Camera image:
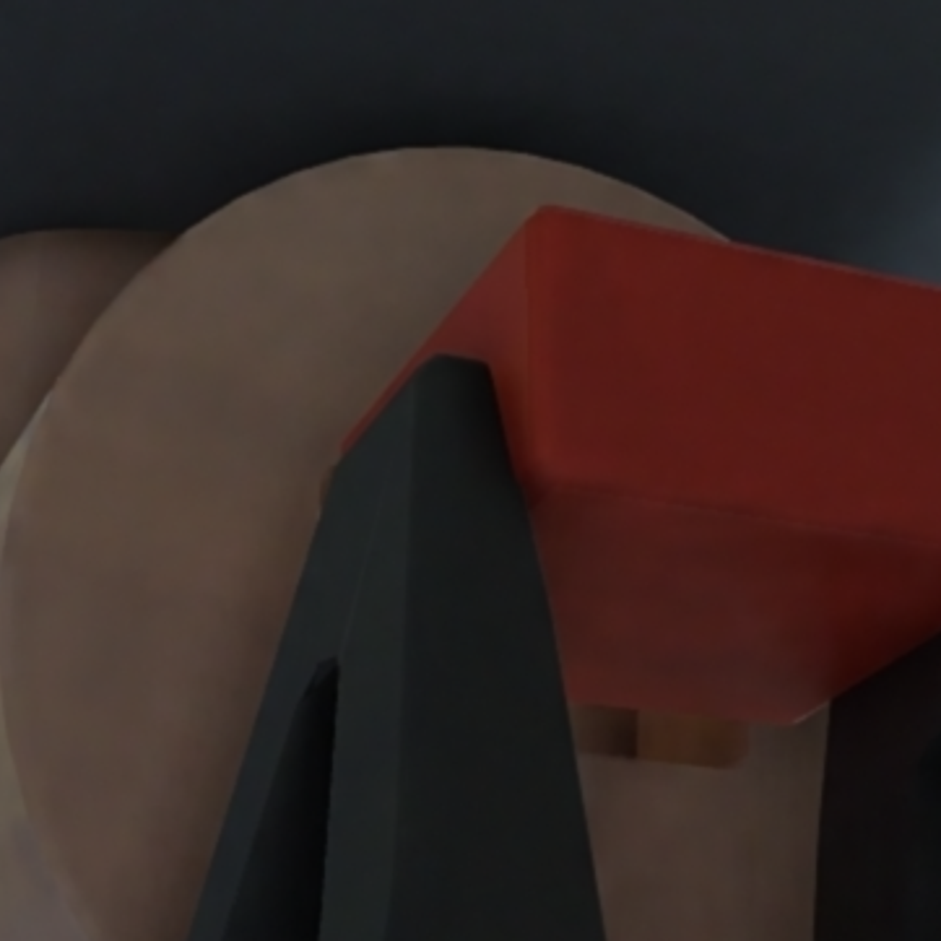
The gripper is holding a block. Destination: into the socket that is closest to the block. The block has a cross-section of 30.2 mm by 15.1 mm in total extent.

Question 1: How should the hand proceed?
Swing the block's rear end 5 degrees down in the image, pivoting on its leading end. Shift the block 6 mm right and 3 mm up in the image. Then guide it straight in.
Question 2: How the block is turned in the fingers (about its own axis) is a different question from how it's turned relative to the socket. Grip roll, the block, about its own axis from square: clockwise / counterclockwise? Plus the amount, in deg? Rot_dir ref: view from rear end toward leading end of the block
0 degrees
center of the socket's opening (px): (539, 618)
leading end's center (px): (568, 588)
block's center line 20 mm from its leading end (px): (721, 457)
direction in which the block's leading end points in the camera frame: [-0.45, 0.49, 0.75]
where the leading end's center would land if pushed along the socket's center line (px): (460, 657)
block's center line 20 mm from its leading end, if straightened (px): (722, 489)
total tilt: 5 degrees
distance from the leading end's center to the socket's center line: 7 mm
